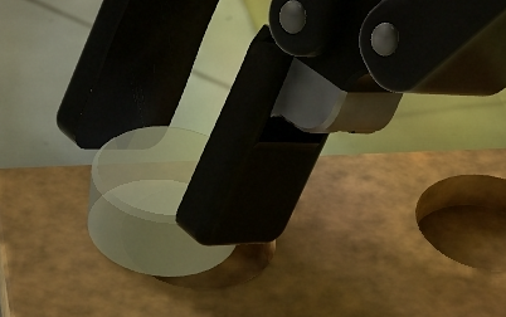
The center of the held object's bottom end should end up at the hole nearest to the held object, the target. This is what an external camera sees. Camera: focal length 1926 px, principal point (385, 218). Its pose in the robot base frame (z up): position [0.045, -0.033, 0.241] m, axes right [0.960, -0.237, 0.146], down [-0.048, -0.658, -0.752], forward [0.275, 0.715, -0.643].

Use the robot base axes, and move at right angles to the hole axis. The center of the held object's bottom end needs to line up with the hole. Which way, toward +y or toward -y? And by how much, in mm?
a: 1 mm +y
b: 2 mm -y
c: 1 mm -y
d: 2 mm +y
b
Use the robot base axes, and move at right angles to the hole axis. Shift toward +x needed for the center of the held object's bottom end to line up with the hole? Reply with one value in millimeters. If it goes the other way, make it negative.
+6
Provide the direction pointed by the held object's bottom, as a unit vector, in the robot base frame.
[-0.01, -0.02, -1.00]
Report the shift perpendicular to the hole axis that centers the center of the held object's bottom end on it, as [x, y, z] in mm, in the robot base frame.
[6.0, -2.4, 0.0]
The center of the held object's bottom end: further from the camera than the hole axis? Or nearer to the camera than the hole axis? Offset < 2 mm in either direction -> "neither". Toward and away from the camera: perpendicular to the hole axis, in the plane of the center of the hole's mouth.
neither
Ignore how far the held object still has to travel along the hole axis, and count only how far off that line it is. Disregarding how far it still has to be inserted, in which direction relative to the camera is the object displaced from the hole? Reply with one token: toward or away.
away
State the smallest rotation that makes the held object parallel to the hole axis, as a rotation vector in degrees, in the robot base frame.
[1, -1, 0]
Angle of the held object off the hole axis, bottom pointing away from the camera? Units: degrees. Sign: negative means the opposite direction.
-1
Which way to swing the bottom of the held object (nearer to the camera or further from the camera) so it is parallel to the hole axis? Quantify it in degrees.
1° further
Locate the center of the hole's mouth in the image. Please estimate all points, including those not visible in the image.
(198, 236)
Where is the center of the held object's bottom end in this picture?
(163, 226)
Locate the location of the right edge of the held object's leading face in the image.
(238, 234)
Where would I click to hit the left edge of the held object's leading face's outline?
(87, 218)
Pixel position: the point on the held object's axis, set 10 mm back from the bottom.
(168, 182)
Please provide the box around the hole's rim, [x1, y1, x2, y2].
[121, 186, 275, 289]
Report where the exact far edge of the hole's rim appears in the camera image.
(203, 187)
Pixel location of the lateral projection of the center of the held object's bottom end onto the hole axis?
(199, 233)
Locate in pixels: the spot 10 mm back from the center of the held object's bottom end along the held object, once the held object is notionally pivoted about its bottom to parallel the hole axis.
(167, 183)
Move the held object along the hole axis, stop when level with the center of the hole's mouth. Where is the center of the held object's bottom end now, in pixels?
(163, 229)
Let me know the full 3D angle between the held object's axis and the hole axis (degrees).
1
